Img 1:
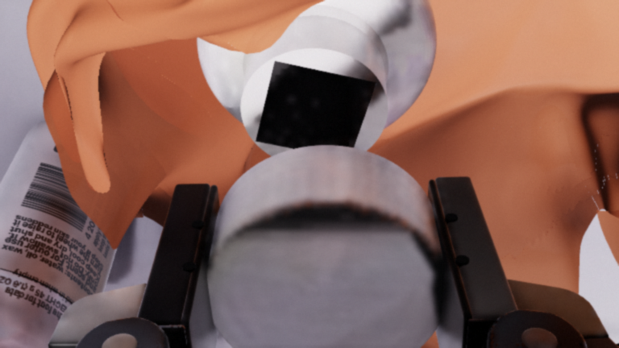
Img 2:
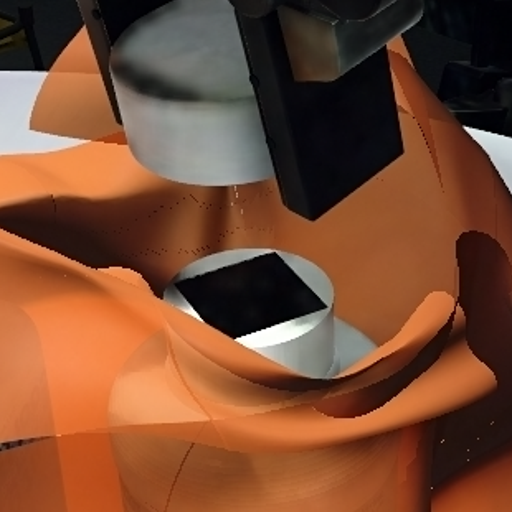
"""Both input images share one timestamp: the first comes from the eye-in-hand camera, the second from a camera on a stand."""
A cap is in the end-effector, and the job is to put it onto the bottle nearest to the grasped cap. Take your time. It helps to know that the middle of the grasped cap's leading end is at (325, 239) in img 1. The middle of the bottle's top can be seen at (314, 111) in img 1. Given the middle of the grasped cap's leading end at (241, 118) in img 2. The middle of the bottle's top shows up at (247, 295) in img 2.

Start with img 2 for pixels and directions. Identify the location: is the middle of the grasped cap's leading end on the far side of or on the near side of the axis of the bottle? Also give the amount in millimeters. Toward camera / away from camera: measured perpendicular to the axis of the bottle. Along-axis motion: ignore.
Far side, 4.1 mm
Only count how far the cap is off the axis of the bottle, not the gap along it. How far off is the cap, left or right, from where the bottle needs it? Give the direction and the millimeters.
0.7 mm right
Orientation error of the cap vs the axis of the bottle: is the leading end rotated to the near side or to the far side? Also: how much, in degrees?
Far side, 4°
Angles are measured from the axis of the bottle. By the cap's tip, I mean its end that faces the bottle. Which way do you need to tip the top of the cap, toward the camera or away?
away
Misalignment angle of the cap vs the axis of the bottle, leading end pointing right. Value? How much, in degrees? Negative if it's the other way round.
6
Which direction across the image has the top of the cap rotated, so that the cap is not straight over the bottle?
Left
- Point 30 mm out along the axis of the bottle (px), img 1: (310, 211)
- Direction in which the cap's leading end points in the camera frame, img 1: [0.02, -0.56, 0.83]
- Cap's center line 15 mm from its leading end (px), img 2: (227, 39)
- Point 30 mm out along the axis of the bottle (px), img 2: (239, 149)
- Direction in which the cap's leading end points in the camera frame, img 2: [0.15, 0.79, 0.59]
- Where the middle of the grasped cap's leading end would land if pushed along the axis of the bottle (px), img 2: (250, 282)
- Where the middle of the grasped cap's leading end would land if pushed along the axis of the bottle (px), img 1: (327, 123)
